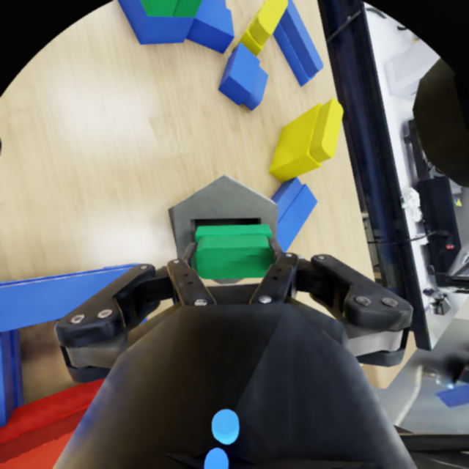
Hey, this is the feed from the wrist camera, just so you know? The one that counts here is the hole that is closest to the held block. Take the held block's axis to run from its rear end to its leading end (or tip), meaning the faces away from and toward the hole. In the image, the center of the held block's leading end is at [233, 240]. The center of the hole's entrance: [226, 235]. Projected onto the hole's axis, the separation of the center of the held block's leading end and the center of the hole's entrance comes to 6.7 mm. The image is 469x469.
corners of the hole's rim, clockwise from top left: [190, 219], [261, 217], [260, 251], [192, 253]
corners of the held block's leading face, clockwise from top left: [197, 226], [268, 224], [267, 254], [200, 256]
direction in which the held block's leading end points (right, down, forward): [-0.02, -0.41, 0.91]
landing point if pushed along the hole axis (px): [233, 238]
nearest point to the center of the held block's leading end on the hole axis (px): [225, 238]
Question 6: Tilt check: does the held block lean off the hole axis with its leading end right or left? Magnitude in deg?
left, 0.6°
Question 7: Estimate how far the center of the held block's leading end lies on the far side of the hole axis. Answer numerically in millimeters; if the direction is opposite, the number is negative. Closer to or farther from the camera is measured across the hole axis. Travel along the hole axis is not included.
2.5
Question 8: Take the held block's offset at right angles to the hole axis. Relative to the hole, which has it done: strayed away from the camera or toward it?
away
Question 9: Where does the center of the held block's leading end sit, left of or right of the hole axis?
right
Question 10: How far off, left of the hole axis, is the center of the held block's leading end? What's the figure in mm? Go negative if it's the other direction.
-7.0
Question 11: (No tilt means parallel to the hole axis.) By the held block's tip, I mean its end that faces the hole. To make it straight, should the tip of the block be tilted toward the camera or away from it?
The tip should be tilted 6.6° away from the camera.
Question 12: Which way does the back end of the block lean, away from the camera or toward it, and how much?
Away from the camera, 6.6 degrees.
